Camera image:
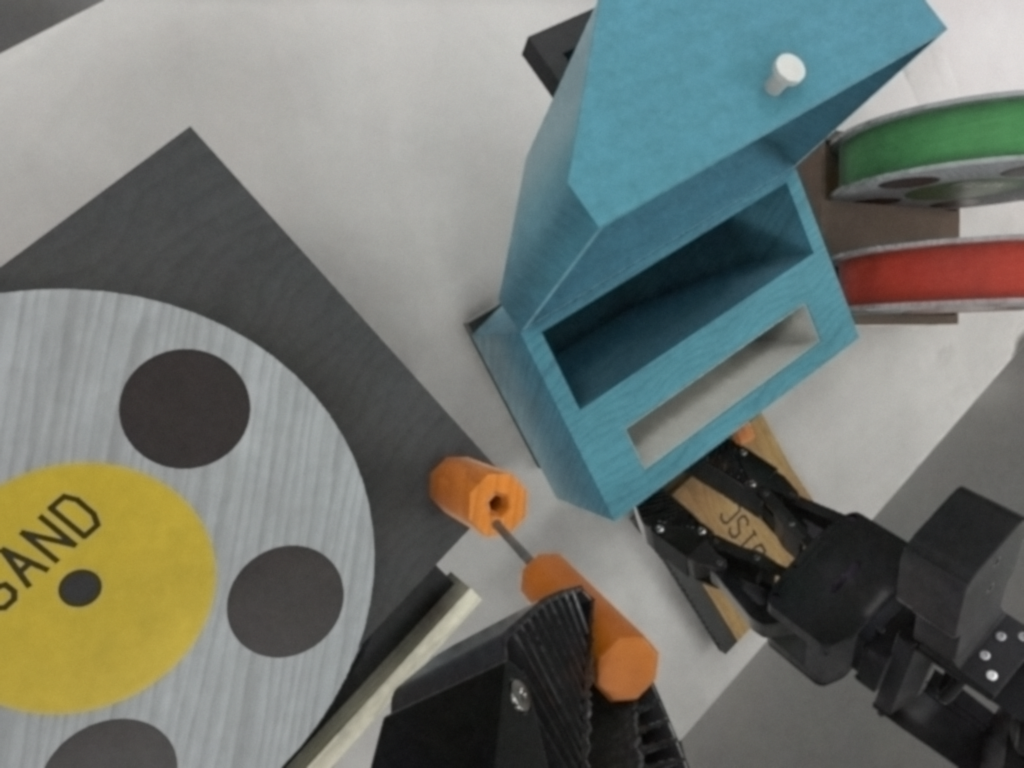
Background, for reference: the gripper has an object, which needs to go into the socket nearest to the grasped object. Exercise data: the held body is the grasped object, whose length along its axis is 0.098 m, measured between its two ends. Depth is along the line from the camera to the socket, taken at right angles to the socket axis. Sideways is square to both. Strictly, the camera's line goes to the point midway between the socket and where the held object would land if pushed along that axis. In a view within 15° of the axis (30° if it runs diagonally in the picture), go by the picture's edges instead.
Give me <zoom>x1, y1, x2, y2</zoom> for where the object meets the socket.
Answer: <zoom>420, 430, 570, 580</zoom>
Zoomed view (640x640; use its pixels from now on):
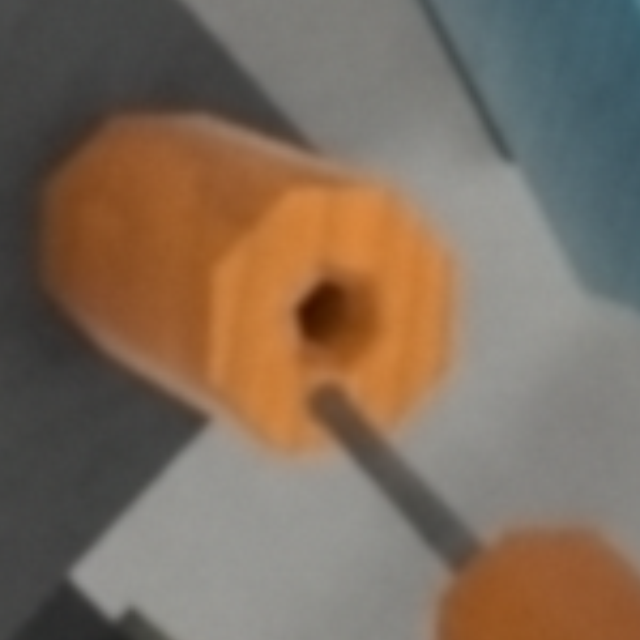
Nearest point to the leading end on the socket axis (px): [408, 355]
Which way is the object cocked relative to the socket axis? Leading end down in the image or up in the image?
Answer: Up
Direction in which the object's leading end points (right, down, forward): [-0.30, -0.13, 0.95]
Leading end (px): [322, 397]
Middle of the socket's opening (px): [336, 319]
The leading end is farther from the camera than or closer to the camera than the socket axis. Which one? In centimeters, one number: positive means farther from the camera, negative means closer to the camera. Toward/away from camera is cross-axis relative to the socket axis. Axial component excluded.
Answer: -0.50
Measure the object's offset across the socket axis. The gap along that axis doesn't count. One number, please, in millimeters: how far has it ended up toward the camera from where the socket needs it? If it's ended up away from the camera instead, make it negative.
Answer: +5.0 mm
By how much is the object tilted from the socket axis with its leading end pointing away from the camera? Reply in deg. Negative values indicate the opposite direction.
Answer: 3
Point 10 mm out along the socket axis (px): [385, 343]
